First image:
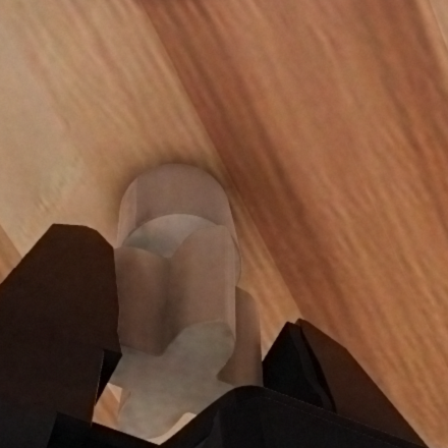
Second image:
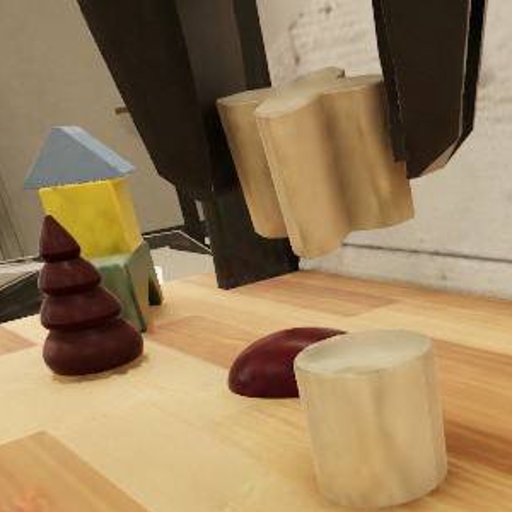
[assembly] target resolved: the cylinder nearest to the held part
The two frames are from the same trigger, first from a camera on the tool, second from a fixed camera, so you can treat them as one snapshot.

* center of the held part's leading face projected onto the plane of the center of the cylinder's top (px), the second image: (352, 336)
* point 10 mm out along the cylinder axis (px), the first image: (180, 293)
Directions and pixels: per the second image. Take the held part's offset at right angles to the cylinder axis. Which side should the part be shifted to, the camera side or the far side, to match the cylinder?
The camera side, 9.8 mm.
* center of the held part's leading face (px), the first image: (181, 284)
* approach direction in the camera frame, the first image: [-0.03, -0.37, 0.93]
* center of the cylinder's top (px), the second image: (363, 349)
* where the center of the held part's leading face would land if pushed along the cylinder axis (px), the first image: (177, 230)
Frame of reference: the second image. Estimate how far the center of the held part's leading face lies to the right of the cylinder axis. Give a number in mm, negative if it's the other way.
-1.7
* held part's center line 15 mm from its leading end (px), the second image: (315, 145)
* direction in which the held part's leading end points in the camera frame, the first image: [0.06, -0.53, 0.84]
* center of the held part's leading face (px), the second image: (334, 224)
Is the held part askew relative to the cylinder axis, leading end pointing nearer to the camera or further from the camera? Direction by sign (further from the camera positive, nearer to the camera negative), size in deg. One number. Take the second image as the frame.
11
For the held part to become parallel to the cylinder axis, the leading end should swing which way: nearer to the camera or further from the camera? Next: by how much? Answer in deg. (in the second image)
11° nearer
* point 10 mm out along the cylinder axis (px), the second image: (355, 300)
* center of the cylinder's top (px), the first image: (178, 269)
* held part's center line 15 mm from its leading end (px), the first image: (176, 342)
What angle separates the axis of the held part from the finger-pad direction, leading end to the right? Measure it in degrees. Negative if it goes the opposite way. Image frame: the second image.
0
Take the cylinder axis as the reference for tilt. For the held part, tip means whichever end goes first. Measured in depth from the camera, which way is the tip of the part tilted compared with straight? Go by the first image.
Toward the camera
